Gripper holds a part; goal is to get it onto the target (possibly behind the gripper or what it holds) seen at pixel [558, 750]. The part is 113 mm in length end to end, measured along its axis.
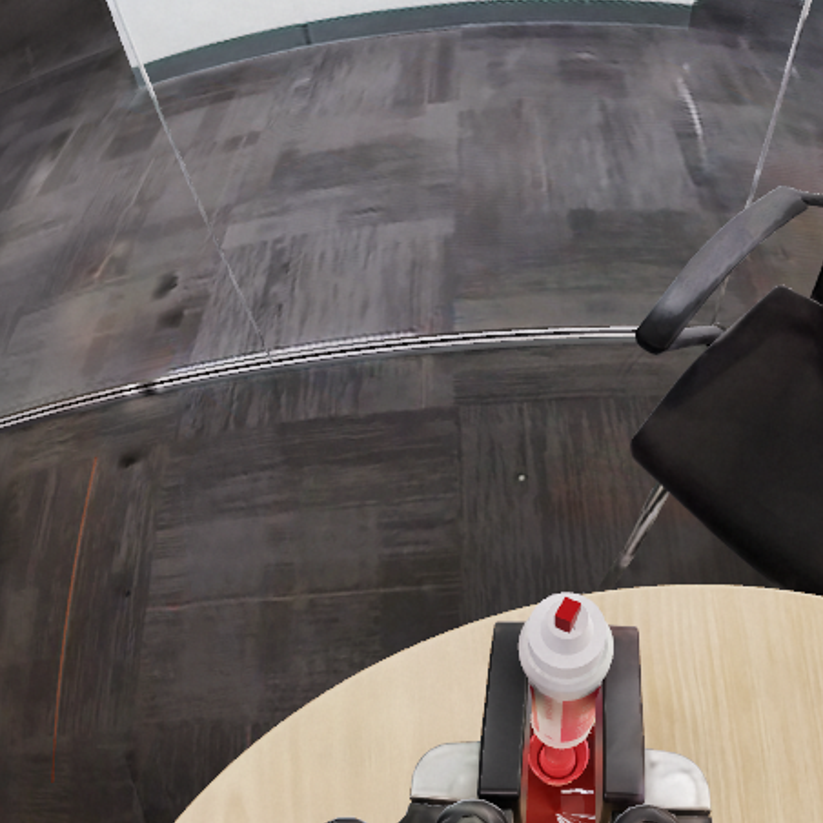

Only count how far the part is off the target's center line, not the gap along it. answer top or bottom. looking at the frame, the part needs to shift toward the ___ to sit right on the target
bottom
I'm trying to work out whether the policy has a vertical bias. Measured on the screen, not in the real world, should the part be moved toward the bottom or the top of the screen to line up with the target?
Bottom
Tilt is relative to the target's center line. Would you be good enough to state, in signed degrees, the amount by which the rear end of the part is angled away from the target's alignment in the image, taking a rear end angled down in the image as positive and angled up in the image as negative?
+4°
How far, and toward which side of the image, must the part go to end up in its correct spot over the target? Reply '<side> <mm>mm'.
left 0.9mm
